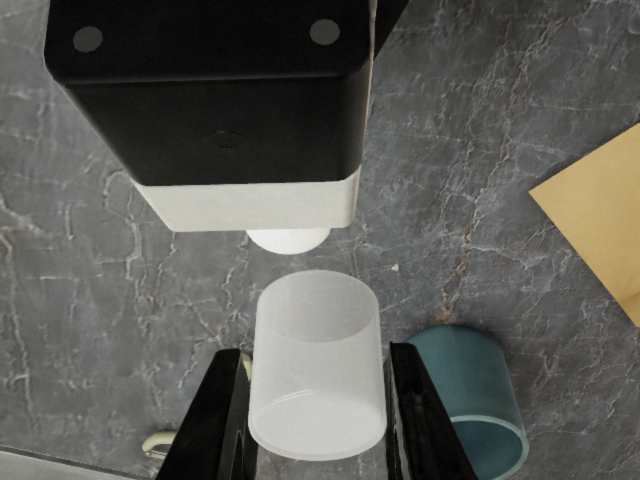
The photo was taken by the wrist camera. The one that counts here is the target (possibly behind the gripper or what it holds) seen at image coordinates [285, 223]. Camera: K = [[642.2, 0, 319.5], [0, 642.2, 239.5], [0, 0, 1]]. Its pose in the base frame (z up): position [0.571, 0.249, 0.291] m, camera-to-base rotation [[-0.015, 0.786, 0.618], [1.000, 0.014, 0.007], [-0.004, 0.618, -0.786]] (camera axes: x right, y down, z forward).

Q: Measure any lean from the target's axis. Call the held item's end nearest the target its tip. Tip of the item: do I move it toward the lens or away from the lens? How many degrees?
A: Away from the lens, 7.9°
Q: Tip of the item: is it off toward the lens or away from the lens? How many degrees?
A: Toward the lens, 7.9°
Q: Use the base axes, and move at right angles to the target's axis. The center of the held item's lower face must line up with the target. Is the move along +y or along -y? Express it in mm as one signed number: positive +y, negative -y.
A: -8.3
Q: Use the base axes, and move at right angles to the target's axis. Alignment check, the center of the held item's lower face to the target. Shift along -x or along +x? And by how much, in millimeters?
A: +x, 0.3 mm
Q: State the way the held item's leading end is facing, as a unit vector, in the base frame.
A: [-0.14, 0.00, -0.99]
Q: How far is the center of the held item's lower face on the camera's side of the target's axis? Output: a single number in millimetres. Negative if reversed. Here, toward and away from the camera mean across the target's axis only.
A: 0.6
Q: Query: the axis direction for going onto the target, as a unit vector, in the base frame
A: [0.00, 0.00, -1.00]
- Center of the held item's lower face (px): (317, 309)
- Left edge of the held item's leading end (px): (257, 307)
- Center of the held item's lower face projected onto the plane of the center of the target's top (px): (318, 223)
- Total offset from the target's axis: 8.3 mm
